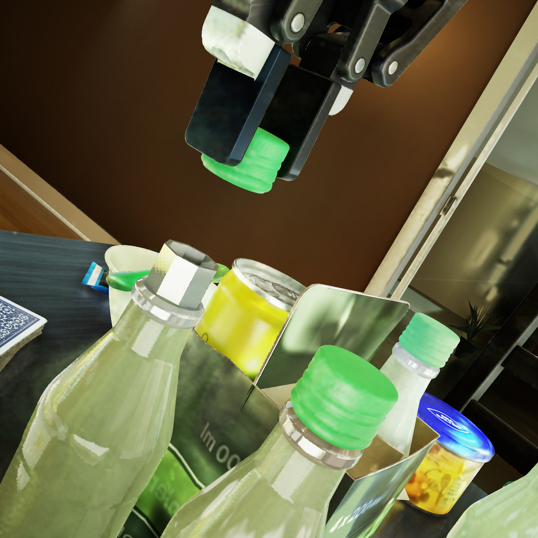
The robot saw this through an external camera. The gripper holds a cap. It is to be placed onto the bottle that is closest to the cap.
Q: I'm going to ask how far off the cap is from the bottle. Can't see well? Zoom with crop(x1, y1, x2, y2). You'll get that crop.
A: crop(120, 90, 330, 300)
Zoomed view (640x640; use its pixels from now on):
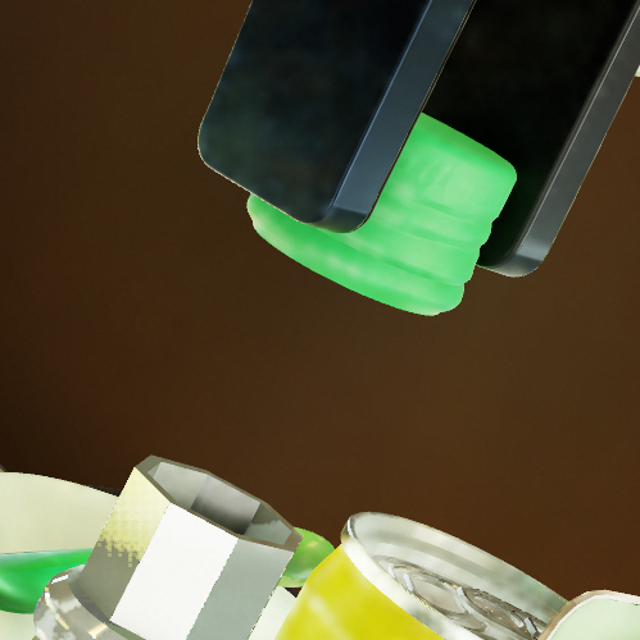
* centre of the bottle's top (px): [221, 502]
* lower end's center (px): [347, 267]
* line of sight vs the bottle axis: 75 degrees
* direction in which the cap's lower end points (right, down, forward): [-0.44, 0.85, 0.29]
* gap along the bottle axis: 28.1 mm
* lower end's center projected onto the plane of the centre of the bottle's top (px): [235, 483]

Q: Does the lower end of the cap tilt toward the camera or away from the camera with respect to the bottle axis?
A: away

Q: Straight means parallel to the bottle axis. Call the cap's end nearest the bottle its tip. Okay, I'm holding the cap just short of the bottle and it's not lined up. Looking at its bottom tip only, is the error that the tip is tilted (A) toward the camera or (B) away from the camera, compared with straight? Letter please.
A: B

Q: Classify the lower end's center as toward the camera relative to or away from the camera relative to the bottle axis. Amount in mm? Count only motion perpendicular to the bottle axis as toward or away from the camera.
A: away, 10.5 mm

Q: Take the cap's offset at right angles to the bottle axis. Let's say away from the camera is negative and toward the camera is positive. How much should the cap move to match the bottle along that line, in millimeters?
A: +10.5 mm

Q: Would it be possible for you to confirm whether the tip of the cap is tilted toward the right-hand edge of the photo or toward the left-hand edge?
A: It is tilted toward the right-hand edge.

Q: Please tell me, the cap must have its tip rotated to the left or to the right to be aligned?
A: To the left.

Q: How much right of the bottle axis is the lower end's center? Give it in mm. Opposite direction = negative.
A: 0.3
